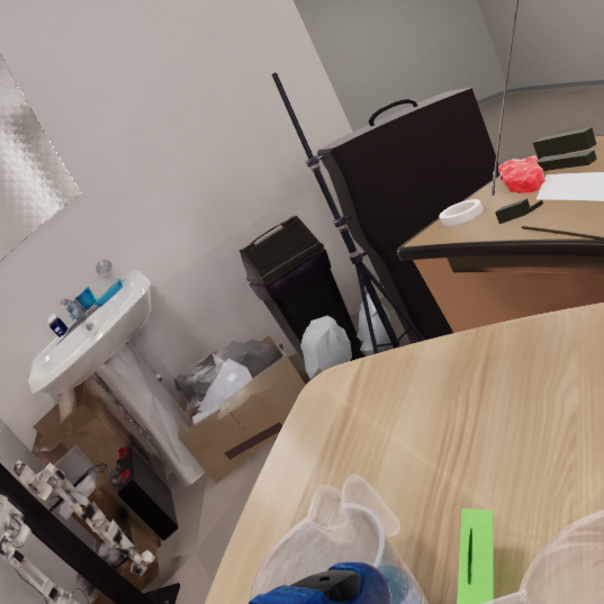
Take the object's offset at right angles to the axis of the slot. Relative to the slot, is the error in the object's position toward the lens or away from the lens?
Away from the lens
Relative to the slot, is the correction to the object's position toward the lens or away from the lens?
Toward the lens
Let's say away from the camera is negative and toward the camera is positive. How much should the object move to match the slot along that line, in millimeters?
+8 mm
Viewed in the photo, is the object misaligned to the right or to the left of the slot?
Left
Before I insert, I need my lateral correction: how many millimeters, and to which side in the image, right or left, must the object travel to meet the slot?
5 mm, right
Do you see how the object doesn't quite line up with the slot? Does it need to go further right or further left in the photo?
It needs to go further right.
